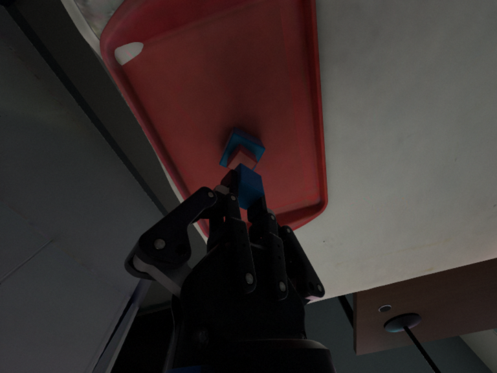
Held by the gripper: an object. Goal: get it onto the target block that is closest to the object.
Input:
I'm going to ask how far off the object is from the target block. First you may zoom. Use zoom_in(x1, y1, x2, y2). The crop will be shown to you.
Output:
zoom_in(210, 120, 310, 220)
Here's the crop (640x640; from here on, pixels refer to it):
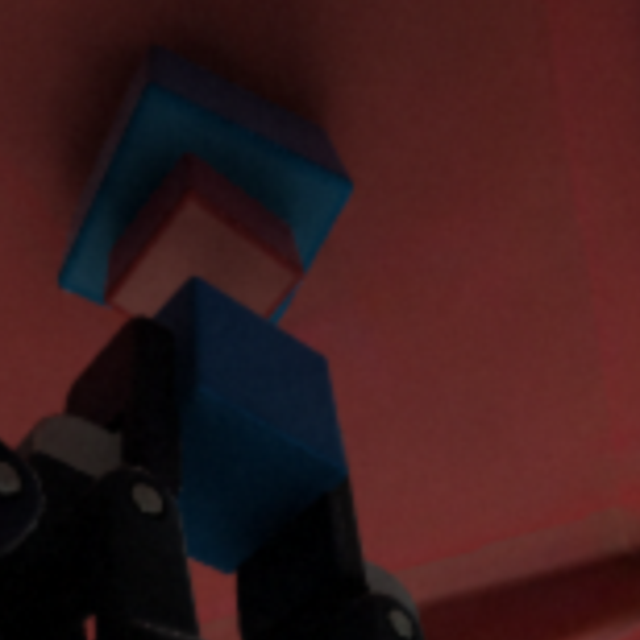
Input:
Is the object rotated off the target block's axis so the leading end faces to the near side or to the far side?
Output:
Near side
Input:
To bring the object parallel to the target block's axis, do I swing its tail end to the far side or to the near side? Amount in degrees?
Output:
Near side, 13°
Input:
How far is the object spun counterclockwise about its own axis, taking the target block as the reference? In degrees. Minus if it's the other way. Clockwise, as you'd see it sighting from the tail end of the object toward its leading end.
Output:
0
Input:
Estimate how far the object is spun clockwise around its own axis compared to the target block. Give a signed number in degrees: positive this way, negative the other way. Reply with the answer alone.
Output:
0
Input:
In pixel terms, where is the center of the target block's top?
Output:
(204, 288)
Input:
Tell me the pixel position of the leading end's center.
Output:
(208, 369)
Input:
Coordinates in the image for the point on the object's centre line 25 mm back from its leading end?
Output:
(213, 473)
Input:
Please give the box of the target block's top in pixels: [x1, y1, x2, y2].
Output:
[100, 187, 308, 381]
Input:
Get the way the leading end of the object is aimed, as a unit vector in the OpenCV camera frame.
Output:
[-0.06, -0.67, 0.74]
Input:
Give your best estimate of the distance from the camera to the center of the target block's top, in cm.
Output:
21.6 cm
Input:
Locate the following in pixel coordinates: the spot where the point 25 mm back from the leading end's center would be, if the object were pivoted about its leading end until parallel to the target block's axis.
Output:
(214, 444)
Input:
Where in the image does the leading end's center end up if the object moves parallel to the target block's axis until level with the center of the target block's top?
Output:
(202, 291)
